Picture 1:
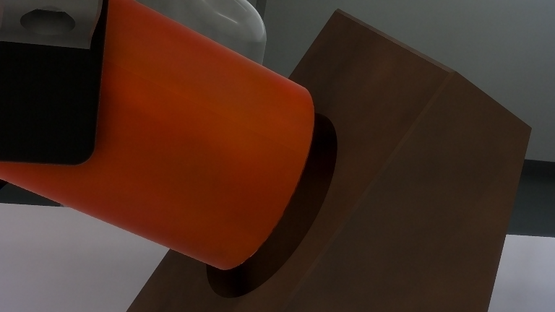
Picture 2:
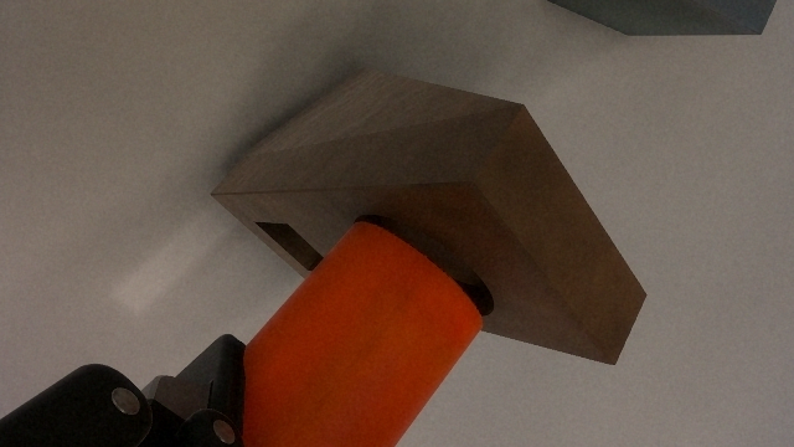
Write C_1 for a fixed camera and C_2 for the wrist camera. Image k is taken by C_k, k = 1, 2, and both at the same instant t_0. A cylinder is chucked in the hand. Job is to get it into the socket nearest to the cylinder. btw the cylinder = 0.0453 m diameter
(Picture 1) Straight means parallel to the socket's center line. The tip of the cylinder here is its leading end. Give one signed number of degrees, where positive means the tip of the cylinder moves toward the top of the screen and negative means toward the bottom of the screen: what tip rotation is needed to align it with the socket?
-6
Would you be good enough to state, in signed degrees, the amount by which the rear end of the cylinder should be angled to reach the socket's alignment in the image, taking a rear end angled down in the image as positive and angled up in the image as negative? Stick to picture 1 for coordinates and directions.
-6°
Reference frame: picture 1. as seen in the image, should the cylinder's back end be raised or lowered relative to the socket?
it should be raised.
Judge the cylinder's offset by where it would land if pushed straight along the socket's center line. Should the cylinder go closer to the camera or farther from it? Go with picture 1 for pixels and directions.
Closer
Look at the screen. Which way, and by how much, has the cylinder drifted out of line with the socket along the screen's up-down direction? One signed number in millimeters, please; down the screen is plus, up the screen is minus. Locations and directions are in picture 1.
-4.1 mm
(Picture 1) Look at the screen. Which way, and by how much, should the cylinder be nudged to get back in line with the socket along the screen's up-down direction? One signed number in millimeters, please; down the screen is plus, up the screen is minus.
+4.1 mm
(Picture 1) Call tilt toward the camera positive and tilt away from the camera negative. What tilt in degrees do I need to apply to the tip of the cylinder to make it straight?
-3°
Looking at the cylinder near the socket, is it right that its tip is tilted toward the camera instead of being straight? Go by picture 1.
Yes
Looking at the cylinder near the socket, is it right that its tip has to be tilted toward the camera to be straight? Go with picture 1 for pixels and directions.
No
